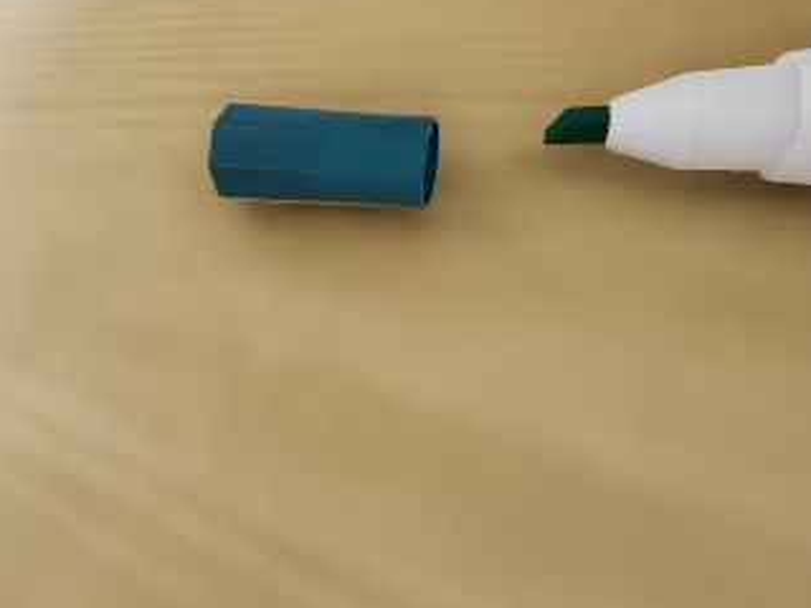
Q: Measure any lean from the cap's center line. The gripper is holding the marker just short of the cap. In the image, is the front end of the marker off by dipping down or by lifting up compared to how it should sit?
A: down
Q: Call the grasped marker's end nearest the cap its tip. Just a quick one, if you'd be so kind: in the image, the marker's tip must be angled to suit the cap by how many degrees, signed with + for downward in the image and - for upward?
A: -4.0°
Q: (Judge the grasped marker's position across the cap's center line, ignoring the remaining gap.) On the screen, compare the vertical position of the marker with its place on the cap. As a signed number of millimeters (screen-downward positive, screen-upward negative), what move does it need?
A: +5 mm
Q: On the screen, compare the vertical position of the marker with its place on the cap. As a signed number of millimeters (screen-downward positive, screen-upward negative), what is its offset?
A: -5 mm
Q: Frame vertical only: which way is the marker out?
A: Toward the top
